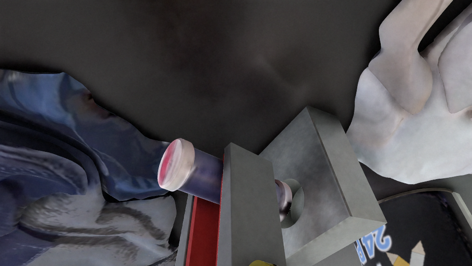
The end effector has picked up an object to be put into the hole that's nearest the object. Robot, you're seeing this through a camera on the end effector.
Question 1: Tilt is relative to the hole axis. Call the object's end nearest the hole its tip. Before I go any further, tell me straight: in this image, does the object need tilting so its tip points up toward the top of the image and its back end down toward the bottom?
Yes
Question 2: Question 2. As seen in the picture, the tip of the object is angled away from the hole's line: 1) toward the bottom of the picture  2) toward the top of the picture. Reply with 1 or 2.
1
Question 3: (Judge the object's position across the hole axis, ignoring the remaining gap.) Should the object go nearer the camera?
No
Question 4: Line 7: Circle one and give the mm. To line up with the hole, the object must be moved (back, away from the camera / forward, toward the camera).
Back, away from the camera, 8 mm
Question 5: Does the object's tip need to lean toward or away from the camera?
It needs to lean toward the camera.
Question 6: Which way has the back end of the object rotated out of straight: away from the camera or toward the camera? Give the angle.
Toward the camera, 1.8°
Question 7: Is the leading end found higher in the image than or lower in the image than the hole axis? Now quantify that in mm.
Lower, 1 mm
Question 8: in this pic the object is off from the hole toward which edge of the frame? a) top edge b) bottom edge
b
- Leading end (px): [276, 203]
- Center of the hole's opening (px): [286, 203]
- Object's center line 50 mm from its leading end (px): [184, 177]
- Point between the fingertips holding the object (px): [230, 178]
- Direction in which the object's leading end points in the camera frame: [0.81, 0.32, 0.49]
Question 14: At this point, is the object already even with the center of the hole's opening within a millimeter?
No
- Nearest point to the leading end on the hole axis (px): [266, 199]
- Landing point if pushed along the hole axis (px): [296, 207]
